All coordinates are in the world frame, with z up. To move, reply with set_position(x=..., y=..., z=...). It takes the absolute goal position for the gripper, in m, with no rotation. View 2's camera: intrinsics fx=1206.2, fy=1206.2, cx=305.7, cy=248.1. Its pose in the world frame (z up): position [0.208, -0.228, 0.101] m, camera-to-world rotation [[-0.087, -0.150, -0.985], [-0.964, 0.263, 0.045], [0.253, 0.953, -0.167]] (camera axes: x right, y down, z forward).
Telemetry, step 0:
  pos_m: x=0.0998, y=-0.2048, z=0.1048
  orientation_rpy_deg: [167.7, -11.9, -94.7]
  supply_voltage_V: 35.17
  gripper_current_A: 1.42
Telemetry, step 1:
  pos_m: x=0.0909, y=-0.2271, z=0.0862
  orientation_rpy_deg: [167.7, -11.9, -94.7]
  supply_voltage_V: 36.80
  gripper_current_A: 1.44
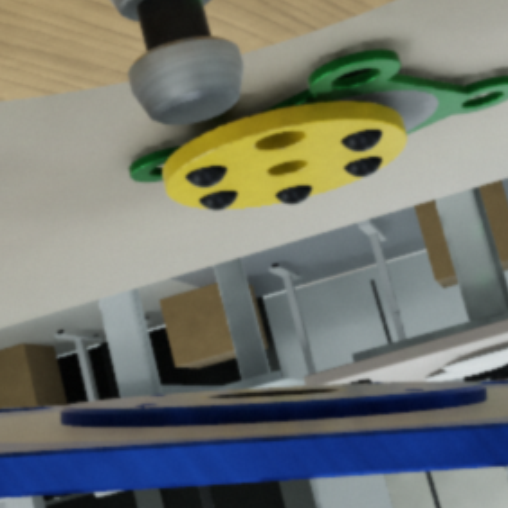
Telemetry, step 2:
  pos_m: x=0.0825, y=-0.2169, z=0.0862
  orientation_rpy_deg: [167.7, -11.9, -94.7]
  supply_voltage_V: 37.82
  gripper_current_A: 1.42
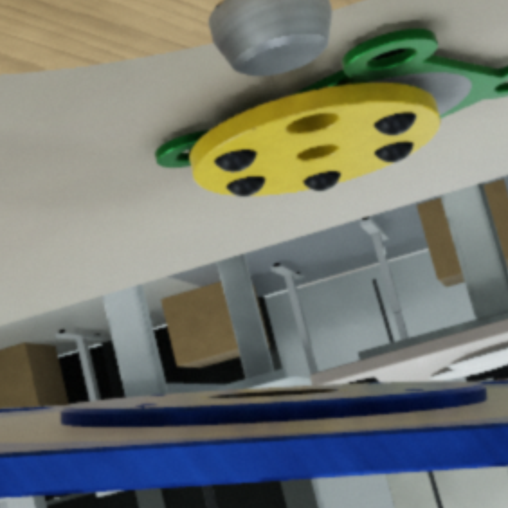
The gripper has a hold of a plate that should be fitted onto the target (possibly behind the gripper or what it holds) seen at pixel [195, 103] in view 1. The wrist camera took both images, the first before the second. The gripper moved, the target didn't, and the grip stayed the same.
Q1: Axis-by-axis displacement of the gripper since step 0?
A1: x=-0.0173, y=-0.0121, z=-0.0186
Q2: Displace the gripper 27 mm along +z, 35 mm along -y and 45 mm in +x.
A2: set_position(x=0.1275, y=-0.2519, z=0.1132)
